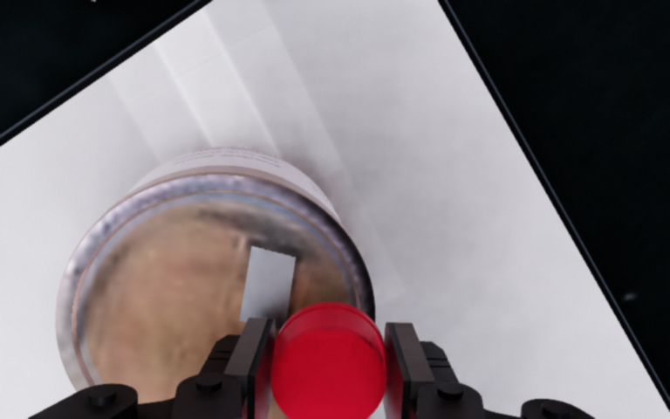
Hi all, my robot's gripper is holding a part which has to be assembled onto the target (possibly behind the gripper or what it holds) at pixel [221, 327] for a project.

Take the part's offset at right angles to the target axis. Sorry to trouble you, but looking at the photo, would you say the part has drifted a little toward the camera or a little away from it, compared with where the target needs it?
away
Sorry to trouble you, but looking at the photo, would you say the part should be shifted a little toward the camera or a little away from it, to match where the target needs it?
toward
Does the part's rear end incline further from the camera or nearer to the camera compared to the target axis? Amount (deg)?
0°
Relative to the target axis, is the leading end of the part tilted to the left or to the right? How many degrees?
right, 8°
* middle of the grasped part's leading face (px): [329, 353]
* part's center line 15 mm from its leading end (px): [328, 383]
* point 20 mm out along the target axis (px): [216, 364]
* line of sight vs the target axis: 26°
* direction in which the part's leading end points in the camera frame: [0.01, -0.25, 0.97]
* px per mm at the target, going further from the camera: 3.4
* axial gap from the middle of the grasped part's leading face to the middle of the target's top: 6.6 mm
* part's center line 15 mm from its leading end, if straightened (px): [336, 383]
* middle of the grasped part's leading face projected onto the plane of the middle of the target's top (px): [326, 342]
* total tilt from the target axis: 8°
